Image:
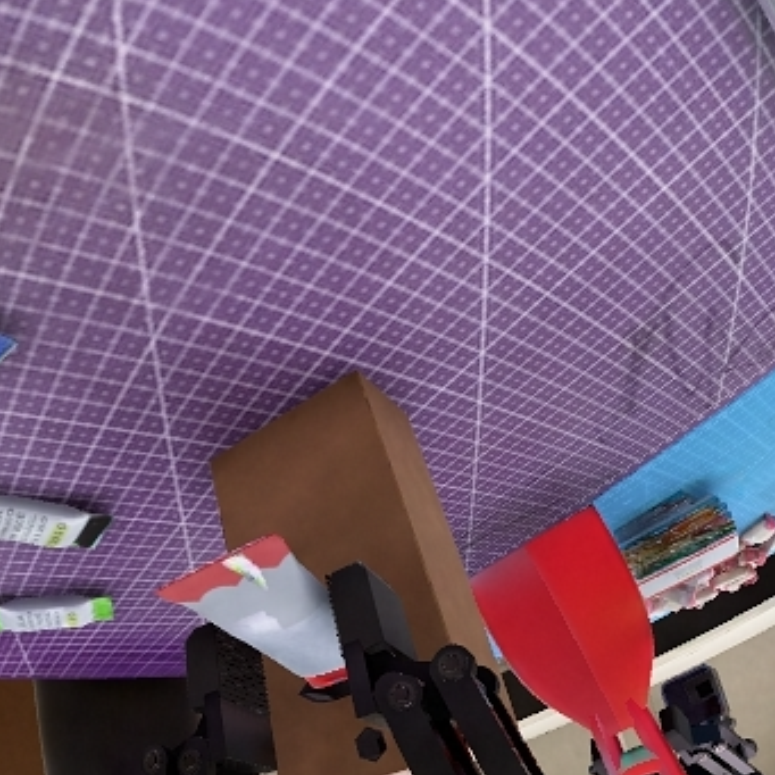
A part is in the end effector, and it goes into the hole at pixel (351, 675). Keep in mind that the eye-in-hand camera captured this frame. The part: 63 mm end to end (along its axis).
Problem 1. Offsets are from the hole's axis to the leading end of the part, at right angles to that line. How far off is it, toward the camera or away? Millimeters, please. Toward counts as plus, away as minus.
+8 mm

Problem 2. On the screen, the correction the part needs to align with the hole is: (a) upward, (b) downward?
(b) downward

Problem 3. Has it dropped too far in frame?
No

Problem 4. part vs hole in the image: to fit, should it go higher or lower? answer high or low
low

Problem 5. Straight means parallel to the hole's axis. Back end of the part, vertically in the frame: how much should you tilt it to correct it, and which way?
13°, down
